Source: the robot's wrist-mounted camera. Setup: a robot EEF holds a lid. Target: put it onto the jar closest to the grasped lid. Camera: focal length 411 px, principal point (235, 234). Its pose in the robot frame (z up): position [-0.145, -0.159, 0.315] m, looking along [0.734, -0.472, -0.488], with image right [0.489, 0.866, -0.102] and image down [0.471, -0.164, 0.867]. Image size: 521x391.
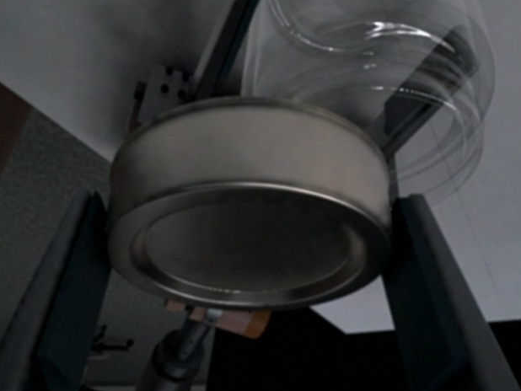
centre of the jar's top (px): (362, 171)
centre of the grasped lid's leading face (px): (247, 199)
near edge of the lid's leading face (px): (227, 94)
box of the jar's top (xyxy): [257, 86, 482, 225]
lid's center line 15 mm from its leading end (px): (246, 247)
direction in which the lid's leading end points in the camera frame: [0.03, -0.87, 0.49]
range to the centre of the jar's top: 12.5 cm
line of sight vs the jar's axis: 51.9 degrees
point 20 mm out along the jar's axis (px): (366, 231)
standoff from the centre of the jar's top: 13 mm
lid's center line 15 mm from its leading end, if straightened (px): (242, 247)
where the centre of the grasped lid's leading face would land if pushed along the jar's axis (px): (251, 162)
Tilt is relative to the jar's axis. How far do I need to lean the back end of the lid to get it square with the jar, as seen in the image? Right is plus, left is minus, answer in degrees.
-4.2°
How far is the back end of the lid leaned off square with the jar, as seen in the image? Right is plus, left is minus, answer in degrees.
4.2°
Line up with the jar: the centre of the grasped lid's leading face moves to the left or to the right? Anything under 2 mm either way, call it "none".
right
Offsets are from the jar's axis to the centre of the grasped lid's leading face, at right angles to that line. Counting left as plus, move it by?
-32 mm
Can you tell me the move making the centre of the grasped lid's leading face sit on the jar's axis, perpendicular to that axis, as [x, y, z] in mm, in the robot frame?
[15.7, 27.8, 0.0]
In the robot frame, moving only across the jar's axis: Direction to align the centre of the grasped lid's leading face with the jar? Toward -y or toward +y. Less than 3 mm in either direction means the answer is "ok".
+y
